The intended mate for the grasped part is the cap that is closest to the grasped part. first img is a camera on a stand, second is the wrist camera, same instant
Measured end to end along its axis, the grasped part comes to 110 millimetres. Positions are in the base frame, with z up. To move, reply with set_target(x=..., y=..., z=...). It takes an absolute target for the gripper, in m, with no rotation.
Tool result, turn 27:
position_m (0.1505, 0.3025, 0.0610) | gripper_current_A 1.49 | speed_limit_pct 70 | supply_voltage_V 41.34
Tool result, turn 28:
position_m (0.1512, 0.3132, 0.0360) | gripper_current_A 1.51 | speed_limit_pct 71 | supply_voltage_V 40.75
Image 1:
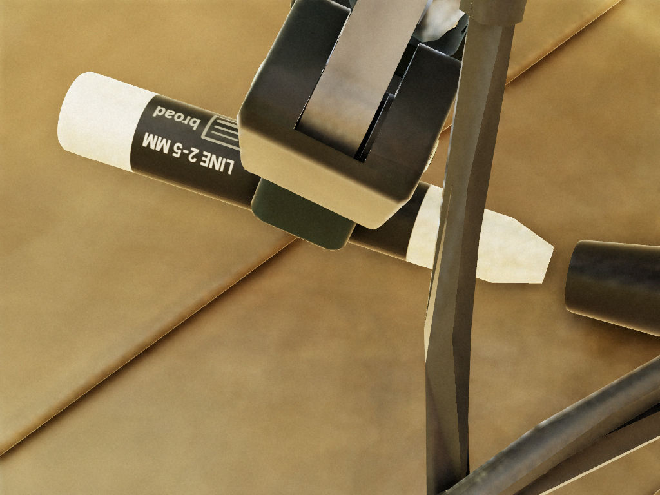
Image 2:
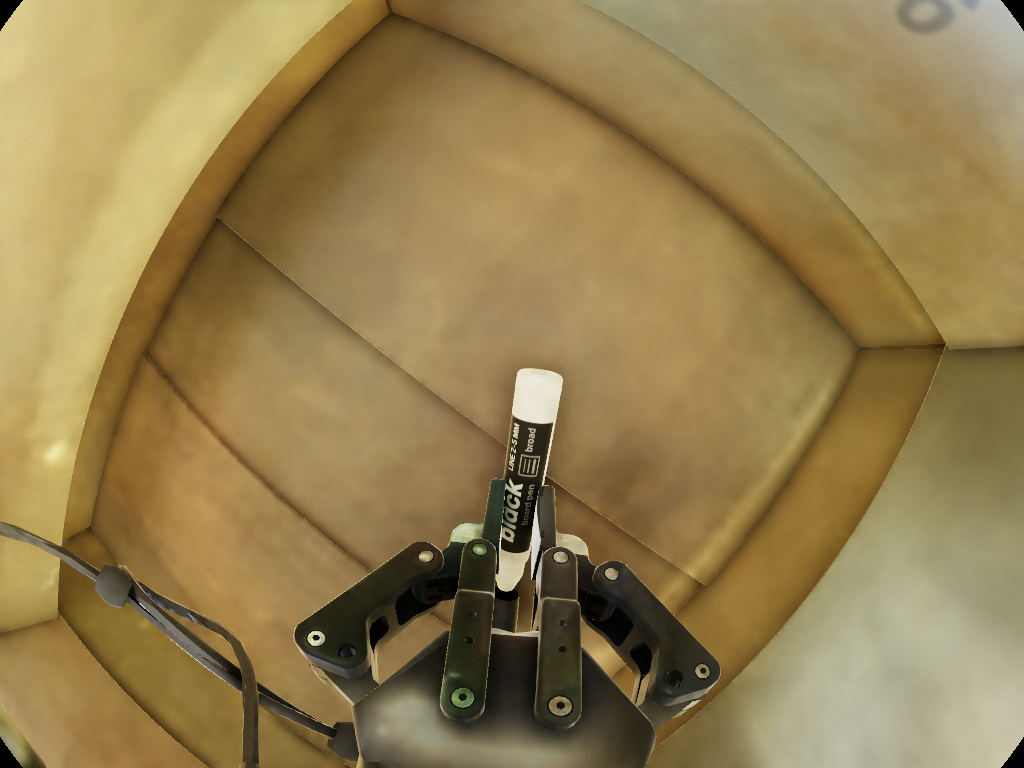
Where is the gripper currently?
(0.1512, 0.3132, 0.0360)
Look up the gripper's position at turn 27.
(0.1505, 0.3025, 0.0610)
